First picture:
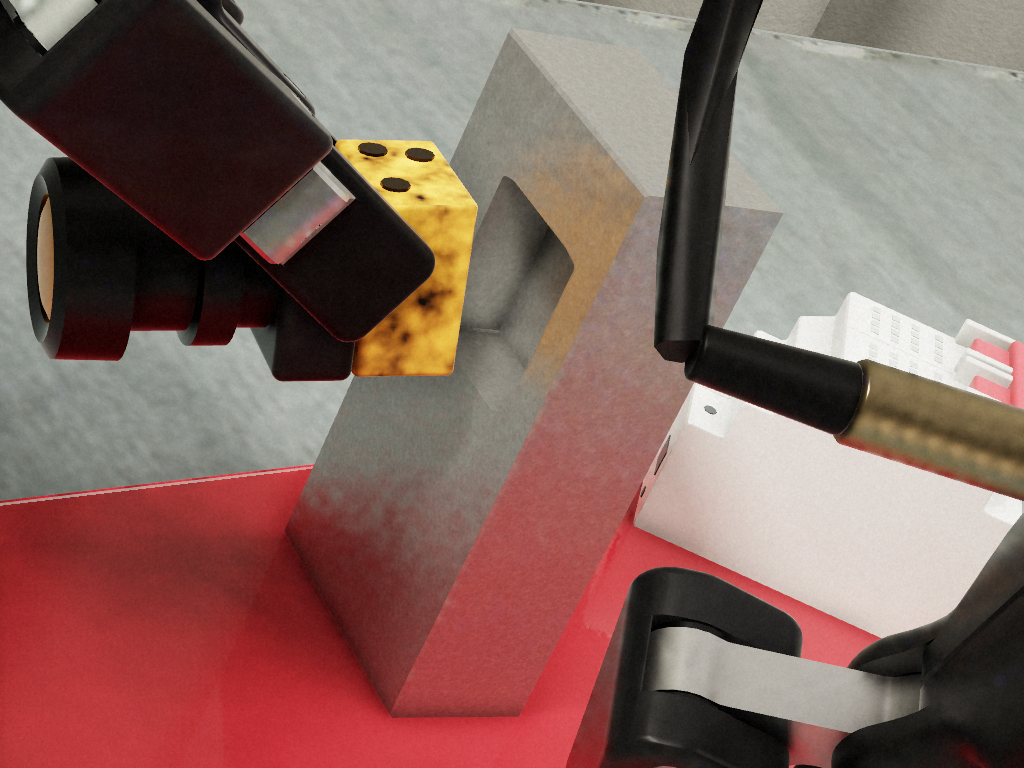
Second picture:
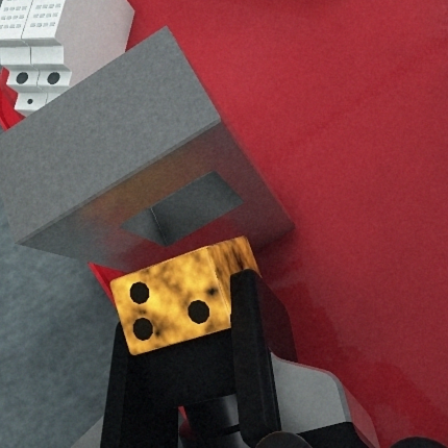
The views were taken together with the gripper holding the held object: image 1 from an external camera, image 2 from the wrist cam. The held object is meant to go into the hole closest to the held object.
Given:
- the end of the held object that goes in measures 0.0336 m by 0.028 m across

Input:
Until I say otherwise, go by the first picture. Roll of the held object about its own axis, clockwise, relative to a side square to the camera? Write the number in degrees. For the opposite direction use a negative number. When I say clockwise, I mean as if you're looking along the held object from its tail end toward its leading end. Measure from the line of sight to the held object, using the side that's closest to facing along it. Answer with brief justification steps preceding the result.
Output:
Across its leading end, its midline runs from (431, 341) to (456, 170)
Square to the camera, that would run from (444, 351) to (444, 162)
So it's rolled about 25° clockwise
Final answer: +25

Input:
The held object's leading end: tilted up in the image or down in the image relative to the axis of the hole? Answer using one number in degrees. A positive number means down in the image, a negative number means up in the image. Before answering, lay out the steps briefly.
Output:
Leading end at (444, 257)
50 mm back along its center line: (162, 257)
If it were straight, that would be at (190, 229)
The difference has a component of 30.2 px down in the image
At about 6.0 px/mm, that's 30.2 / 6.0 = 5.0 mm
Its tail end leans asin(5.0 / 50) = 6° that way, so its leading end points up in the image
Final answer: -6

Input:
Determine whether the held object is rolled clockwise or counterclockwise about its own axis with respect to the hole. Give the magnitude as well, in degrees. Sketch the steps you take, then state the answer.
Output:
Across its leading end, its midline runs from (431, 341) to (456, 170)
Matched to the hole, that would run from (428, 333) to (460, 177)
So it's rolled about 9° counterclockwise
Final answer: Counterclockwise, 9 deg

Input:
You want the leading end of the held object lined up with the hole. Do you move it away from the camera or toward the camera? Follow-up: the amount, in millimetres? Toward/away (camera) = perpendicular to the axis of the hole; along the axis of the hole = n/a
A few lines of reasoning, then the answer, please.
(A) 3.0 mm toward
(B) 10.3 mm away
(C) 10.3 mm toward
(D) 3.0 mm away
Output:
The first picture: leading end at (444, 257), hole at (502, 295)
The second picture: leading end at (182, 256), hole at (186, 213)
Let g be the gap along the axis, d the offset away from the first picture's camera, and s the offset downward in the first picture
s ≈ -5.7 mm
In the first picture it looks 10.9 mm out along the axis: 0.83 g + 0.56 d = 10.9
In the second picture it looks -6.1 mm across the axis (right is positive): -0.72 d + 0.69 s = -6.1
Solving: g = 11.1 mm, d = 3.0 mm
Final answer: A

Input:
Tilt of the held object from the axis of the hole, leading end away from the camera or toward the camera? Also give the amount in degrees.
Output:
Toward, 15 deg

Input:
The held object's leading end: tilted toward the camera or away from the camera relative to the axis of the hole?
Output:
Toward

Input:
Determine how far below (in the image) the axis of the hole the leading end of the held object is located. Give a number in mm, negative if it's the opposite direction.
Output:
-5.7

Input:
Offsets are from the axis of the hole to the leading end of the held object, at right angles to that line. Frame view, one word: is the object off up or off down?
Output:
up
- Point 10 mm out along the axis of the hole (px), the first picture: (455, 291)
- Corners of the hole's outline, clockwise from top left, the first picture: (505, 170), (577, 262), (499, 422), (433, 326)
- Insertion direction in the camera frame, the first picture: [0.82, 0.06, 0.57]
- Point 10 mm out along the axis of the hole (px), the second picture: (202, 244)
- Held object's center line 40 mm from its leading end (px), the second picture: (235, 413)
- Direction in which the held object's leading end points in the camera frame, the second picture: [-0.32, -0.92, 0.24]
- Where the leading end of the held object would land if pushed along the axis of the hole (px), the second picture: (165, 220)
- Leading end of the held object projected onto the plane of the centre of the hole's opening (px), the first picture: (496, 262)

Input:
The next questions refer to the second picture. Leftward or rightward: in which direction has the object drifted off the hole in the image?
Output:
Leftward

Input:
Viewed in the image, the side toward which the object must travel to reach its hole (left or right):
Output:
Right
